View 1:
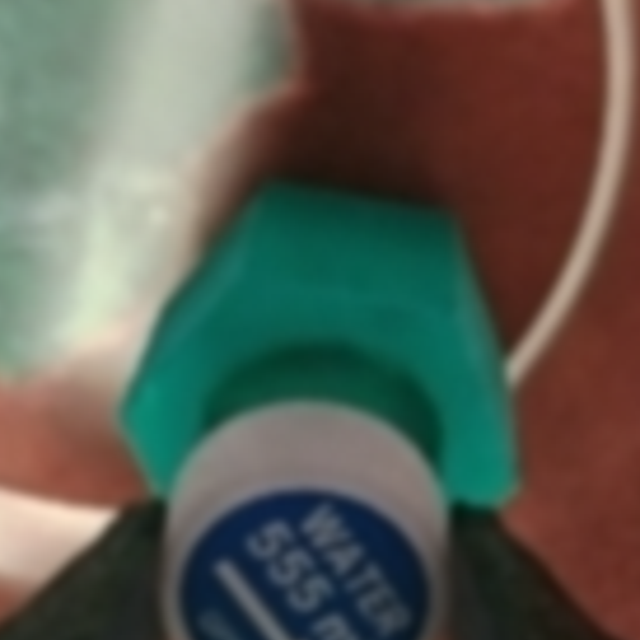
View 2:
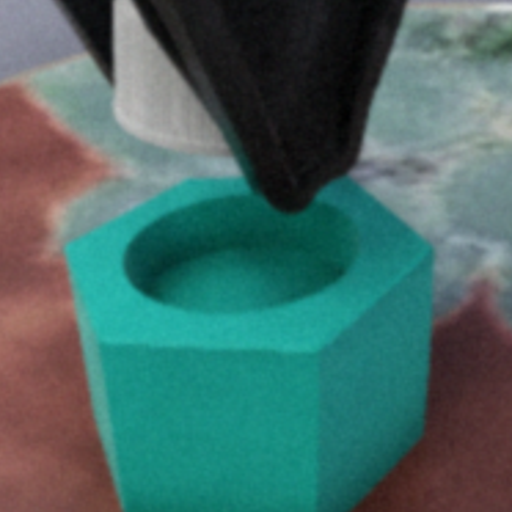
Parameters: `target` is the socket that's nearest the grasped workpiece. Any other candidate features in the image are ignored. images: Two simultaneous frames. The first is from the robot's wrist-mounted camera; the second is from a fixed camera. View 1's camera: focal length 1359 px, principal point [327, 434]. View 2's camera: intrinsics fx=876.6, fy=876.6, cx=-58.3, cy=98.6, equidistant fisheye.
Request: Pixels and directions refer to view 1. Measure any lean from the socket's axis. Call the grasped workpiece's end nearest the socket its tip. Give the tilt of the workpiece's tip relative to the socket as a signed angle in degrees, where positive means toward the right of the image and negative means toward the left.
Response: -3°
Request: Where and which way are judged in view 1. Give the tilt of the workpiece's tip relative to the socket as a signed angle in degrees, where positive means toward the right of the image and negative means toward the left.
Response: -3°
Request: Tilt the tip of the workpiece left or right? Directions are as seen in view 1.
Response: Right
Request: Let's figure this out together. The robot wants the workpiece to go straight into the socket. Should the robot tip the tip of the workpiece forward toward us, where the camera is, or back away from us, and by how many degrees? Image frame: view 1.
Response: Forward toward us, 7 degrees.
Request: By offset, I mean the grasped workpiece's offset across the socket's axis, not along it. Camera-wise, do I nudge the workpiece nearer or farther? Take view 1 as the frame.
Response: farther
